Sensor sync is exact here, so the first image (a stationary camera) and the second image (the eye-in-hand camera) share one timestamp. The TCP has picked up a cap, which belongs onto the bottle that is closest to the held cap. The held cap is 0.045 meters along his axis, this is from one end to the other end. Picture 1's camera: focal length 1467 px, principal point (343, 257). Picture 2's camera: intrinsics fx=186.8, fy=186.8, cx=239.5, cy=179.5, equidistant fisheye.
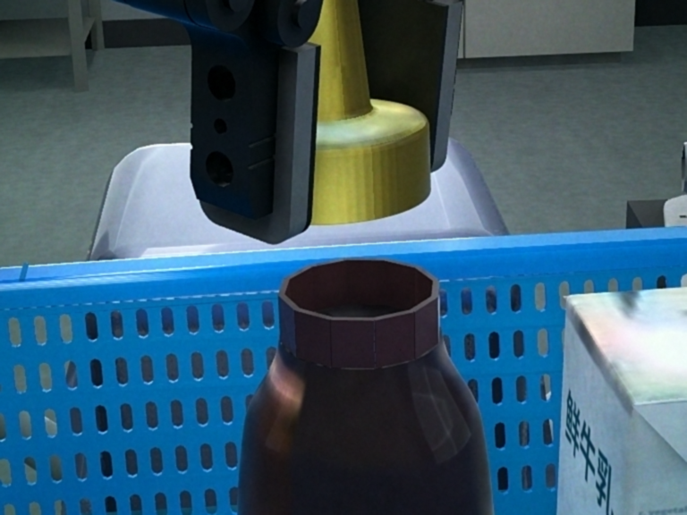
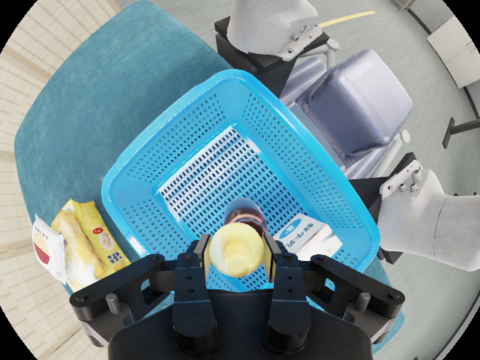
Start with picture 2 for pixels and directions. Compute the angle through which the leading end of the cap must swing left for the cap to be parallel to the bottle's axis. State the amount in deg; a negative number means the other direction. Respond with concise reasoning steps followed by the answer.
Leading end at (236, 247)
30 mm back along its center line: (237, 259)
If it were straight, that would be at (236, 261)
The difference has a component of 1.2 px right
At about 1.58 px/mm, that's 1.2 / 1.58 = 0.8 mm
Its rear end leans asin(0.8 / 30) = 2° that way, so its leading end points left
Answer: -2

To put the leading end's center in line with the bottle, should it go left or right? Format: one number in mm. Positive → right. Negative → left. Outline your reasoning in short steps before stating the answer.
Leading end at (236, 247), bottle at (247, 238)
Gap along the axis ≈ 23.7 mm
Pushed straight on, it lands at (236, 239)
Its miss has a component of 10.6 px left
Scale that way ≈ 1.1 px/mm
Offset = 10.6 / 1.1 = 9.6 mm
Answer: 9.6

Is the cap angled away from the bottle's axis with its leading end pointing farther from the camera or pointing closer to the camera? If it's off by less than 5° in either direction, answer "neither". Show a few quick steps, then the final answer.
If it were straight, the cap would be seen about 18° from end-on
It's seen about 16° from end-on
Its rear end leans 18 - 16 = 2° closer to the camera, so its leading end points farther from the camera
Answer: neither

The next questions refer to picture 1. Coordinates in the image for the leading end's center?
(330, 194)

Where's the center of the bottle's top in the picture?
(359, 287)

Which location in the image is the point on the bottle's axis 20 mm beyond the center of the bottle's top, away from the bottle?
(357, 197)

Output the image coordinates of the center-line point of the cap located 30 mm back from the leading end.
(322, 45)

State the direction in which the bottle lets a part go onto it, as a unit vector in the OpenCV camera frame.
[0.03, 0.93, 0.37]

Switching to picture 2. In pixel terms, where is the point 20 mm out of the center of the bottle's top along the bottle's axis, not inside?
(248, 245)

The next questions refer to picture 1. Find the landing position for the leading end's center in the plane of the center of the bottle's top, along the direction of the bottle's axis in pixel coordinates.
(333, 303)

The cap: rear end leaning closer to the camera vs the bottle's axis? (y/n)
no

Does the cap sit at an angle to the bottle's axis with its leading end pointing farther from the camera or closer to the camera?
closer

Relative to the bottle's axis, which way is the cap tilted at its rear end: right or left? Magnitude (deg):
left, 1°
